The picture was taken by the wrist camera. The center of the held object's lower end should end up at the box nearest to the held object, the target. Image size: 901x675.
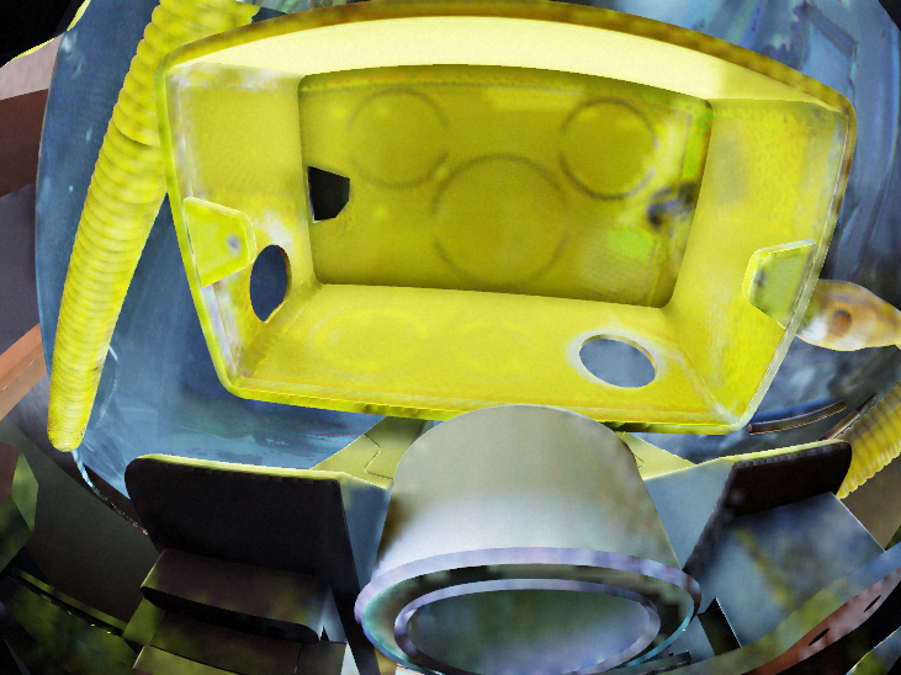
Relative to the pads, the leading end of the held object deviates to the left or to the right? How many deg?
Right, 7°
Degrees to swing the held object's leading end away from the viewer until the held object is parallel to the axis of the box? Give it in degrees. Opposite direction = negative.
-6
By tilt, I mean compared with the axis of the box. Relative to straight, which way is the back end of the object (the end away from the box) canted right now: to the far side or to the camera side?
Camera side
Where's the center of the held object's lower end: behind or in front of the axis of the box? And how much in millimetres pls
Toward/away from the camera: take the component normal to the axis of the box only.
Behind, 33.8 mm
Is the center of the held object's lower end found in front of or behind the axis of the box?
Behind
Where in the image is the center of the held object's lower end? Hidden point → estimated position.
(515, 508)
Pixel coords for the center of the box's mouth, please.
(510, 247)
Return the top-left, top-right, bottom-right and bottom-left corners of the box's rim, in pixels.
(162, 68), (849, 115), (742, 426), (232, 386)
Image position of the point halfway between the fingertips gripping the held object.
(475, 408)
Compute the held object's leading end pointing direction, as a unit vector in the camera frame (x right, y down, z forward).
[0.14, -0.47, 0.87]
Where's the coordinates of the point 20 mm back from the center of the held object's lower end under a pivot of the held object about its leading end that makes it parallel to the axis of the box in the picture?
(511, 633)
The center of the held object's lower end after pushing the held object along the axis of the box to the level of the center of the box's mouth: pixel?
(514, 426)
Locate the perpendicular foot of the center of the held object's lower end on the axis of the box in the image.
(515, 308)
